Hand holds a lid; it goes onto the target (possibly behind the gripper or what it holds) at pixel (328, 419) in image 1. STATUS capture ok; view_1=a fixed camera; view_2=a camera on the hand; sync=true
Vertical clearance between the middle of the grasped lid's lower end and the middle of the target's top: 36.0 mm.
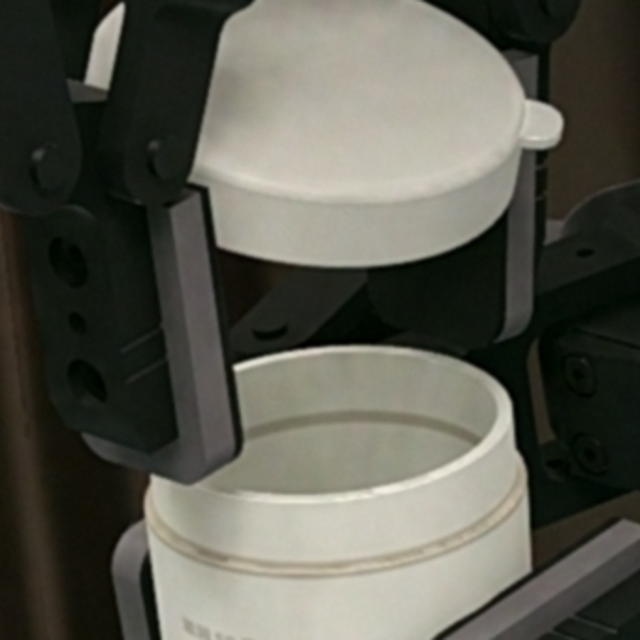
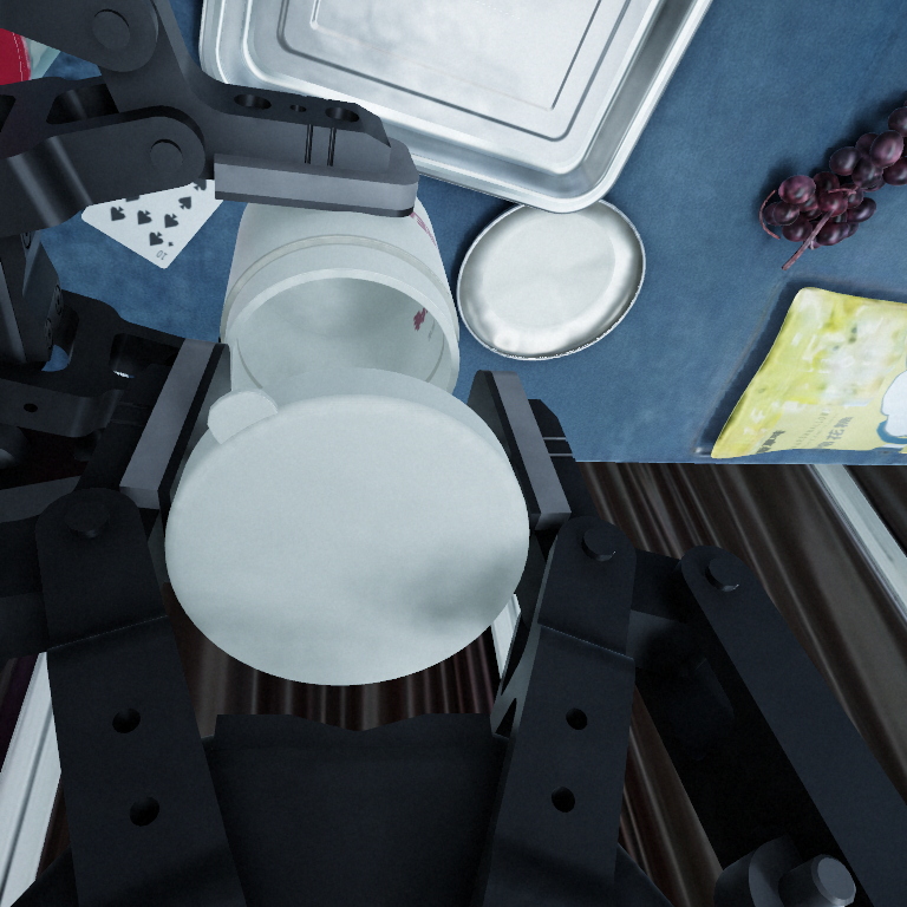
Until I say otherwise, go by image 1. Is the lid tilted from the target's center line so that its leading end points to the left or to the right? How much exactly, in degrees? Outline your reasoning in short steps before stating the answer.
Leading end at (297, 149)
10 mm back along its center line: (309, 78)
If it were straight, that would be at (289, 72)
The difference has a component of 18.5 px to the right
At about 8.34 px/mm, that's 18.5 / 8.34 = 2.2 mm
Its rear end leans asin(2.2 / 10) = 13° that way, so its leading end points to the left
Answer: Left, 13 degrees

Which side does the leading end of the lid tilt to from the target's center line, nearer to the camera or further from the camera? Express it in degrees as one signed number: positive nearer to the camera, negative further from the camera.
-10
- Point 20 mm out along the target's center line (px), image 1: (314, 270)
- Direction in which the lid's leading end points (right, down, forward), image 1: [-0.14, 0.82, 0.55]
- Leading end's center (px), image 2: (353, 520)
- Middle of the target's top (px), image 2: (344, 372)
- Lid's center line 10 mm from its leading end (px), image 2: (354, 560)
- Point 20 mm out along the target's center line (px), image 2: (348, 446)
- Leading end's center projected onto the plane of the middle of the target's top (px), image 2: (345, 374)
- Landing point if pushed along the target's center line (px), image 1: (324, 419)
